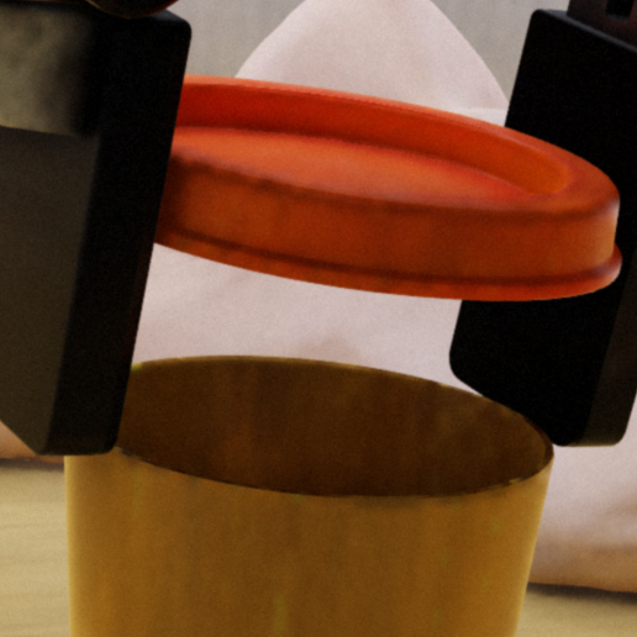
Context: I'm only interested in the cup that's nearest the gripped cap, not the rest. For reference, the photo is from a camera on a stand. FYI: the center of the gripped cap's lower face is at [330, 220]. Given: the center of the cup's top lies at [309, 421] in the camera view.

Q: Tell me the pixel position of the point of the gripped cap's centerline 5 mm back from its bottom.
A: [339, 166]
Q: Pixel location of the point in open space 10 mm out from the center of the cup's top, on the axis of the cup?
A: [321, 317]
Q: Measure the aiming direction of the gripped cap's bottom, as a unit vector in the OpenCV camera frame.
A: [-0.15, 0.92, 0.37]
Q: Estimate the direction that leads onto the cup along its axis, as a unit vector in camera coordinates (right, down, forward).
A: [-0.10, 0.93, 0.34]
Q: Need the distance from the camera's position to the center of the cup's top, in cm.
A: 22.5 cm
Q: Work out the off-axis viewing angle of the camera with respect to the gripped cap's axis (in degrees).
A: 77°
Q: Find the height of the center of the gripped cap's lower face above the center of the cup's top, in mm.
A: 19.1 mm
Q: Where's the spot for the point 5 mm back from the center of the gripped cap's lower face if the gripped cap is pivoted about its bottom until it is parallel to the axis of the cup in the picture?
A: [336, 165]
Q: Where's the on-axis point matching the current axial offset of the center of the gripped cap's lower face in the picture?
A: [331, 221]
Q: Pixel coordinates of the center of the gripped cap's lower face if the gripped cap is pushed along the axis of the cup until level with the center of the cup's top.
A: [308, 420]
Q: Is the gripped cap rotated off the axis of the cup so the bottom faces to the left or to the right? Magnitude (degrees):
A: left, 3°
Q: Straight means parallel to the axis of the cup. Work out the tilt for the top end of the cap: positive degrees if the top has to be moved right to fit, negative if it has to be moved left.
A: -3°
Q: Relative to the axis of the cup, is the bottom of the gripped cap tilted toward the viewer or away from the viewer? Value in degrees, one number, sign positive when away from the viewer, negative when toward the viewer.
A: 1
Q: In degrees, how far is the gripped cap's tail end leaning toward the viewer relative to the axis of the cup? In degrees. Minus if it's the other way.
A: 1
